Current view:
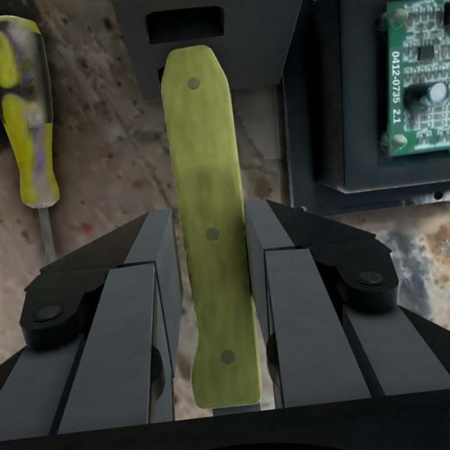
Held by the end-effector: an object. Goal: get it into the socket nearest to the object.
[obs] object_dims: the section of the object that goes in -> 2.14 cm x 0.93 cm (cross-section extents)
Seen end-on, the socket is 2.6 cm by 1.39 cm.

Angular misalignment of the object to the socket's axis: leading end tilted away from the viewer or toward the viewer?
toward
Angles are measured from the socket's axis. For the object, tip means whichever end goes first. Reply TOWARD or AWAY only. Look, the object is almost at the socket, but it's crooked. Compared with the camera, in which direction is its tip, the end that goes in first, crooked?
TOWARD
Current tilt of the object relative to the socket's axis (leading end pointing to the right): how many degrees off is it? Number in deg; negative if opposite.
+1
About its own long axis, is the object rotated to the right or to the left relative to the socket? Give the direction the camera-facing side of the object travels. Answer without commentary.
left
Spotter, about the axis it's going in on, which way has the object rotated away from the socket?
Counterclockwise
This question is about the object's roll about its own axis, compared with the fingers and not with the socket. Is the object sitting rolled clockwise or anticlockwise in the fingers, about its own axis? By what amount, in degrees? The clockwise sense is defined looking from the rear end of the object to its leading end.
6° anticlockwise
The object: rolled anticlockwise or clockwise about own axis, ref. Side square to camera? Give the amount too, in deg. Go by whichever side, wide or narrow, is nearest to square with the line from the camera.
7° anticlockwise
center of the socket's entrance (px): (185, 25)
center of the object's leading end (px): (190, 52)
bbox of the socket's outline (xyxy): [144, 6, 224, 44]
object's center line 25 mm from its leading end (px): (199, 126)
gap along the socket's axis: 10.7 mm
